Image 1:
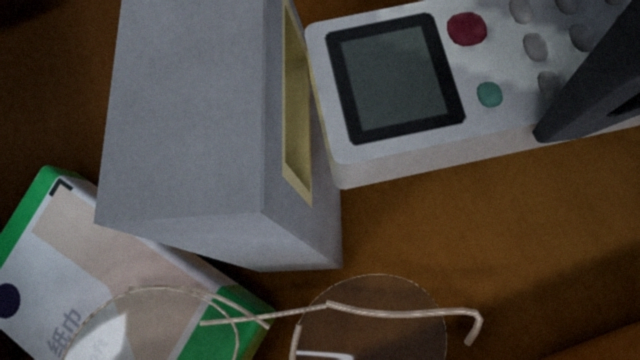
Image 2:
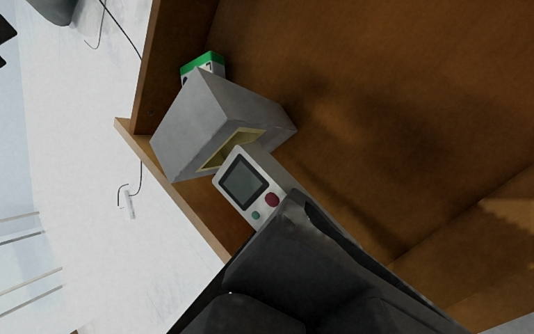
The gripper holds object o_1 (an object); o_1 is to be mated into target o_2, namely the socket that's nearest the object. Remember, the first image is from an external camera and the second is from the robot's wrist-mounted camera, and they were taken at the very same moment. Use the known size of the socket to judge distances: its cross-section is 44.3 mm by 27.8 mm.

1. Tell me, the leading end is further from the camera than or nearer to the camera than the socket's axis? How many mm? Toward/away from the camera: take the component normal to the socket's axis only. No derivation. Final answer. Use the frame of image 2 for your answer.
2.2 mm further
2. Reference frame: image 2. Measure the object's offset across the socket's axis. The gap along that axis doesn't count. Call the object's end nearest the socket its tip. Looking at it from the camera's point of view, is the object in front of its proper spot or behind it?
behind
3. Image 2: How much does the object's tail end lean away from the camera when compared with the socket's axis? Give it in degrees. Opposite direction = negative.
0
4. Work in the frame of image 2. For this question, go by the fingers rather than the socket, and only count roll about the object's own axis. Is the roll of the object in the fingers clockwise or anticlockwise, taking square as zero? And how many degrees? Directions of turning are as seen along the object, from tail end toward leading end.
8 degrees anticlockwise
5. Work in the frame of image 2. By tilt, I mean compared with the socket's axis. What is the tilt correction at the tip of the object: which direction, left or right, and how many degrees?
Right, 13°
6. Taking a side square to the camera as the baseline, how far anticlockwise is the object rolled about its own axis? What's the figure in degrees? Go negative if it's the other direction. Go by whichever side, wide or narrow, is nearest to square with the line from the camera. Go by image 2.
+36
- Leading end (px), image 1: [319, 112]
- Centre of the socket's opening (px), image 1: [298, 103]
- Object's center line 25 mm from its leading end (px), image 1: [408, 93]
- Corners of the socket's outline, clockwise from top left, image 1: [285, 4], [307, 60], [310, 192], [285, 162]
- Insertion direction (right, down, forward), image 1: [-0.98, 0.08, 0.17]
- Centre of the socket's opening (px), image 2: [231, 151]
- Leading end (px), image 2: [232, 160]
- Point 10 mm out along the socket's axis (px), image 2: [237, 162]
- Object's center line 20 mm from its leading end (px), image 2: [251, 179]
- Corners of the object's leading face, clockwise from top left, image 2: [236, 143], [254, 139], [230, 172], [210, 181]
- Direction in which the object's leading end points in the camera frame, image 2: [-0.70, -0.71, 0.12]
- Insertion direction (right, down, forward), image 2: [-0.52, -0.84, 0.16]
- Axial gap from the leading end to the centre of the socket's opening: 6.0 mm
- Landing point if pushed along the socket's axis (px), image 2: [229, 153]
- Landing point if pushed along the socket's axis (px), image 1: [298, 114]
